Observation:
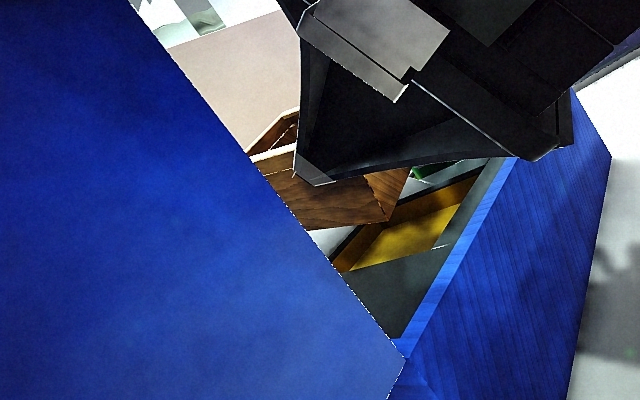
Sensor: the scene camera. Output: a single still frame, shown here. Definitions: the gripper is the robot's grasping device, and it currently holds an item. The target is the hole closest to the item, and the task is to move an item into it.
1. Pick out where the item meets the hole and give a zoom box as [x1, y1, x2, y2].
[180, 0, 570, 390]
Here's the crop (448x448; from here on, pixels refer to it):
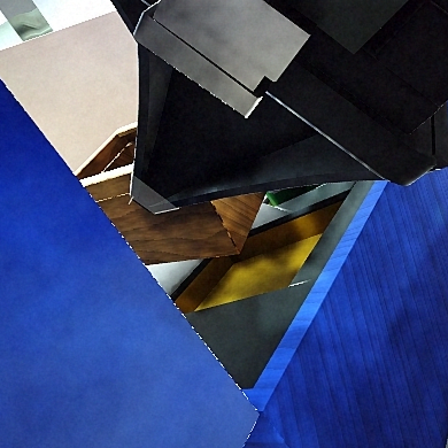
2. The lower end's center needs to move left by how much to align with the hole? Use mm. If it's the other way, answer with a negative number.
-7.1
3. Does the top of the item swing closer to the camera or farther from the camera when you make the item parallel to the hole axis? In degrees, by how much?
17.9° farther
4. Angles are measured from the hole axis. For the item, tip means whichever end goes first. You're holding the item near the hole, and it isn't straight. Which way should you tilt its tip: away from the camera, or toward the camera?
toward
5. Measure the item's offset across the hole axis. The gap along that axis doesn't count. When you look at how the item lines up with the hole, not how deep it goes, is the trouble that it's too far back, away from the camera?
Yes
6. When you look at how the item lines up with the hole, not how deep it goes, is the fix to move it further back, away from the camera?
No
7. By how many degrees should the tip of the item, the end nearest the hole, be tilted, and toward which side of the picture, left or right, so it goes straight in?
5.2° to the right
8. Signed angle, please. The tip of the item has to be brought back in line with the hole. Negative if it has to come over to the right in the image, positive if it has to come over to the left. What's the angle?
-5.2°
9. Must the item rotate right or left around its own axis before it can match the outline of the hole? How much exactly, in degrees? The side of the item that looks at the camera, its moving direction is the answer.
5.6° left
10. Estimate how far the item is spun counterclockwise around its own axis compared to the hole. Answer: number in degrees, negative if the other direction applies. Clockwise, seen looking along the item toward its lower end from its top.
5.6
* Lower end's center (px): [191, 220]
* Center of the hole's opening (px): [244, 258]
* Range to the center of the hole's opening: 14.3 cm
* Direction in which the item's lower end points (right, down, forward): [0.47, 0.77, 0.43]
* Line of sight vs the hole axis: 73.8°
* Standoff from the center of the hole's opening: 16.1 mm
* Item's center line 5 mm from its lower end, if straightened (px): [183, 209]
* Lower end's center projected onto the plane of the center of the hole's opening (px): [216, 256]
